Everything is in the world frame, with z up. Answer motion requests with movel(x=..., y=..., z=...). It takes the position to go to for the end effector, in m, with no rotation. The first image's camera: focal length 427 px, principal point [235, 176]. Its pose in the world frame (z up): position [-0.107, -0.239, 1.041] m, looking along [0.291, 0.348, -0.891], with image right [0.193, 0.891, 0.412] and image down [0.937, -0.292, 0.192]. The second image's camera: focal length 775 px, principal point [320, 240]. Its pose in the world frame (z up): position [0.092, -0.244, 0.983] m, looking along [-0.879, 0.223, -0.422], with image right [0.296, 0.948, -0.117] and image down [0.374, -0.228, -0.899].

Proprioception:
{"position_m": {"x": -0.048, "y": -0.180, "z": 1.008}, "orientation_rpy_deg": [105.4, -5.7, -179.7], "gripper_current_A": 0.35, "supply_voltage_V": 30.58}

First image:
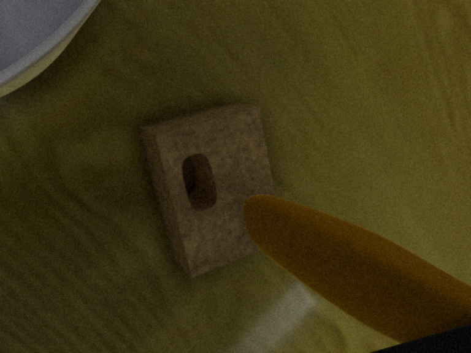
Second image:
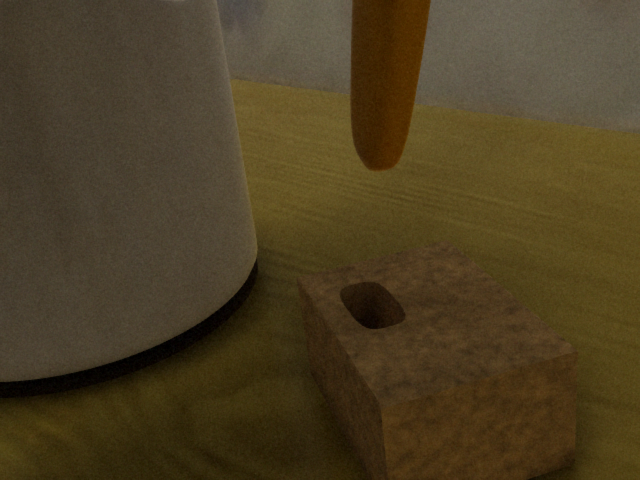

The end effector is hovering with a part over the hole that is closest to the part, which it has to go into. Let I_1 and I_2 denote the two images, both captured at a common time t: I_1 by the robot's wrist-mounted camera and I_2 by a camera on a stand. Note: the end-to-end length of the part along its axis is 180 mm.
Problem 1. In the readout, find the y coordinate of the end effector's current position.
-0.180
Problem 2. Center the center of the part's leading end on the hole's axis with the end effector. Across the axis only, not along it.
movel(x=-0.052, y=-0.183, z=1.008)
